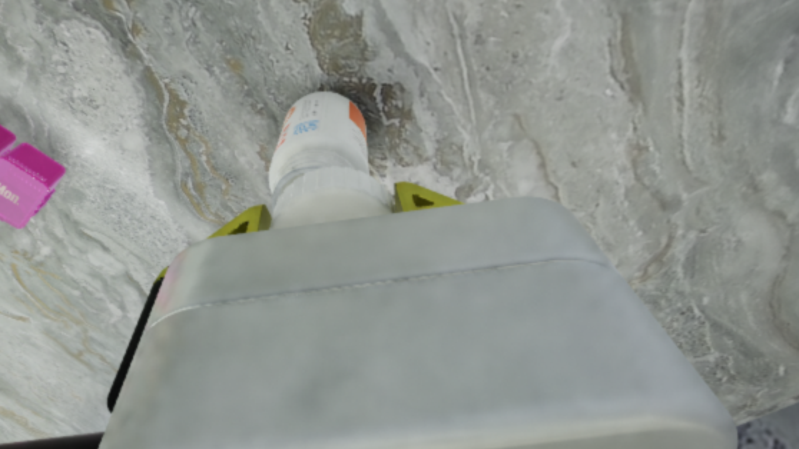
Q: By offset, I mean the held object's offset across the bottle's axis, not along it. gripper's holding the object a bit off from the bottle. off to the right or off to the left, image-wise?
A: to the right

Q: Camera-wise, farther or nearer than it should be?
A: Nearer

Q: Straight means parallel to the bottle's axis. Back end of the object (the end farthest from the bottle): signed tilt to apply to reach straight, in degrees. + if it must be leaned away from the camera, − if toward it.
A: 7°

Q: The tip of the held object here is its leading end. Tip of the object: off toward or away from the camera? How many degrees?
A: Away, 7°

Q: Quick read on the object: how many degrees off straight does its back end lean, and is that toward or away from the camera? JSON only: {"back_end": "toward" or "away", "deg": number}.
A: {"back_end": "toward", "deg": 7}
